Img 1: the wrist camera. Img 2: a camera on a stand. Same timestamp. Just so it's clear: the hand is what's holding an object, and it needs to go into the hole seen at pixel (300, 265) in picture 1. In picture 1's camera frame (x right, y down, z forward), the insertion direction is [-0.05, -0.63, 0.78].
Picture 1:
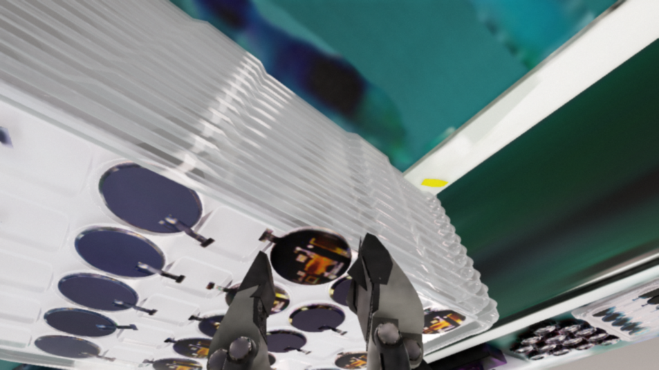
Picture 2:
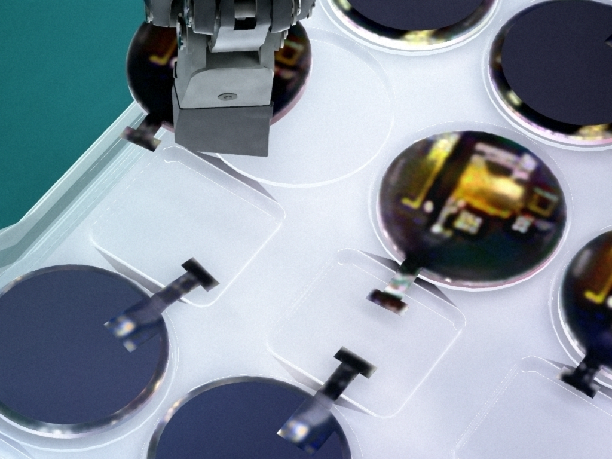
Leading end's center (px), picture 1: (311, 255)
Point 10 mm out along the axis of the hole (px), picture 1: (300, 279)
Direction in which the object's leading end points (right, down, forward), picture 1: [-0.04, -0.55, 0.84]
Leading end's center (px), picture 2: (219, 66)
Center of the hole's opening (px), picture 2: (296, 103)
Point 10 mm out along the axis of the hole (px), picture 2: (297, 78)
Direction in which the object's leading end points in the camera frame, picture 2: [0.05, 0.56, 0.83]
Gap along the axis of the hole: 6.6 mm
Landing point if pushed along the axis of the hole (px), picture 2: (219, 83)
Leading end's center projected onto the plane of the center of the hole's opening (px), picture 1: (311, 246)
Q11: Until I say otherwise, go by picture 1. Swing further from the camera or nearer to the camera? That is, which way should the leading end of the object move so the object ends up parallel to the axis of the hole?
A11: Nearer
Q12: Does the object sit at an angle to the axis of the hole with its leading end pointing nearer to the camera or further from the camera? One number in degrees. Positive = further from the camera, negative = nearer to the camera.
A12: 5
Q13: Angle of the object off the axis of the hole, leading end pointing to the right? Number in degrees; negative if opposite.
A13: 1
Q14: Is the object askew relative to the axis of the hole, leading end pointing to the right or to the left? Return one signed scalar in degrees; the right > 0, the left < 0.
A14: 1
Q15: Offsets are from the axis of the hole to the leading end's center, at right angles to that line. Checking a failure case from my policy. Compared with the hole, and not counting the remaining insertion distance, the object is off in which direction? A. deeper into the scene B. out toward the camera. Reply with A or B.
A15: B
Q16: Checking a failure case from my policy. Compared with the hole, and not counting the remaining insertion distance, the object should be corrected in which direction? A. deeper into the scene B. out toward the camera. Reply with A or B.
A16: A
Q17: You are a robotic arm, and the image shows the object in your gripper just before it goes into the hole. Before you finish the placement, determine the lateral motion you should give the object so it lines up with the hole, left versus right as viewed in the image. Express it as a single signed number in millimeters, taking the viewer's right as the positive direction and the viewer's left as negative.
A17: -6.1 mm
